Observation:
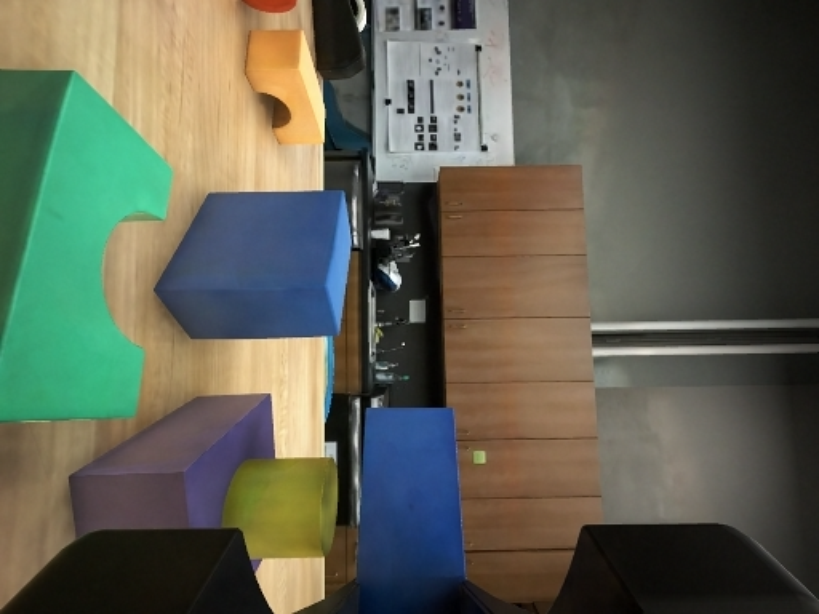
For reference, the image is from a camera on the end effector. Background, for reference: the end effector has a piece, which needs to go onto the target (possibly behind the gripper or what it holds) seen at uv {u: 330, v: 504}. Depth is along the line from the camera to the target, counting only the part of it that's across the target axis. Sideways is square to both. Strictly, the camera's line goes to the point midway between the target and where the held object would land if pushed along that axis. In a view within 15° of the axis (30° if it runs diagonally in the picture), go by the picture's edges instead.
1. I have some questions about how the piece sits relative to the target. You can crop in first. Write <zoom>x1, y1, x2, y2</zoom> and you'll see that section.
<zoom>180, 284, 510, 614</zoom>
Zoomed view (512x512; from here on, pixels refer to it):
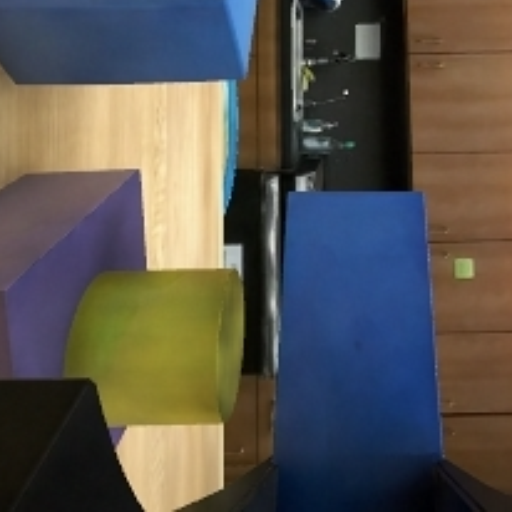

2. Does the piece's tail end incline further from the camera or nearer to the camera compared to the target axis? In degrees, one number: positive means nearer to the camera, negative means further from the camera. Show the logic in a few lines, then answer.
If it were straight, the piece would be seen about 84° from end-on
It's seen about 85° from end-on
Its tail end leans 85 - 84 = 1° further from the camera, so its leading end points nearer to the camera
Final answer: -1

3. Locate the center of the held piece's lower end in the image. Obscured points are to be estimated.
(291, 361)

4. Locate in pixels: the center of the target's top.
(232, 341)

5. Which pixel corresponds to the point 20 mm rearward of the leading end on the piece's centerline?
(361, 361)

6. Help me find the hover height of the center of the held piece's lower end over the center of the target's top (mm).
16.0

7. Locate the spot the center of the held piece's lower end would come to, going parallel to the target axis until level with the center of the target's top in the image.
(235, 363)

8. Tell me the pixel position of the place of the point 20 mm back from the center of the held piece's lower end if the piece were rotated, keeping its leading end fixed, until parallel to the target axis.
(361, 359)
